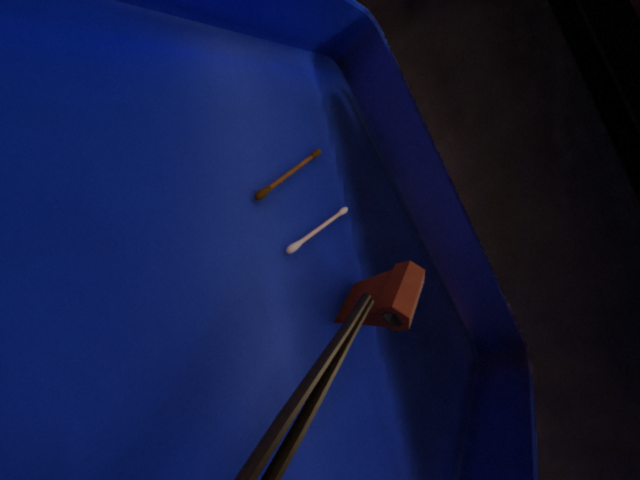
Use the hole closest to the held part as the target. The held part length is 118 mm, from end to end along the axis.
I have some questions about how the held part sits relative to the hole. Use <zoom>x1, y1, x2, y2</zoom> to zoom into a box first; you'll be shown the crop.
<zoom>290, 210, 460, 380</zoom>
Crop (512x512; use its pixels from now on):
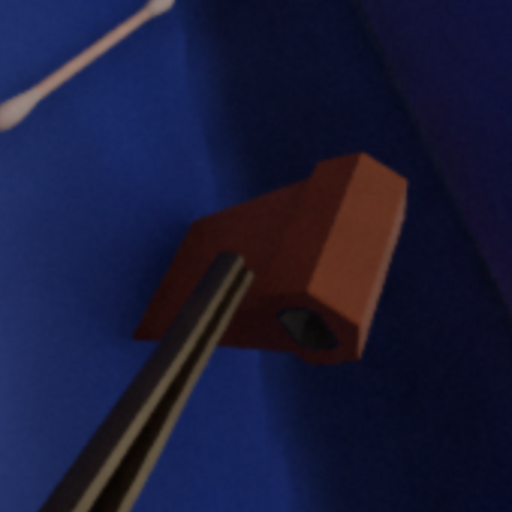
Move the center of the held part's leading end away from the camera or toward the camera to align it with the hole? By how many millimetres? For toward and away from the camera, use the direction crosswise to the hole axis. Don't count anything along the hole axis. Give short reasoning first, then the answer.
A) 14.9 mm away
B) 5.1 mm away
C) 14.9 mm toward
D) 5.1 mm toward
Leading end at (234, 266), hole at (307, 329)
Gap along the axis ≈ 6.0 mm
Pushed straight in, it lands at (248, 238)
Its miss has a component of 56.5 px toward the camera
Scale that way ≈ 3.8 px/mm
Offset = 56.5 / 3.8 = 14.9 mm
Answer: A
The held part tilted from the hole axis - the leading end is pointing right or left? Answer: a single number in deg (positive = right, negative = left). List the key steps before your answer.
Leading end at (234, 266)
30 mm back along its center line: (134, 431)
If it were straight, that would be at (148, 440)
The difference has a component of 16.3 px left
At about 8.22 px/mm, that's 16.3 / 8.22 = 2.0 mm
Its rear end leans asin(2.0 / 30) = 4° that way, so its leading end points right
Answer: 4
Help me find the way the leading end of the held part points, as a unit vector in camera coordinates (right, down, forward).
[0.54, -0.55, 0.64]
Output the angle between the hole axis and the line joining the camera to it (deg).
55°
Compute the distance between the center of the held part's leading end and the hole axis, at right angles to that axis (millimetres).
20.2 mm
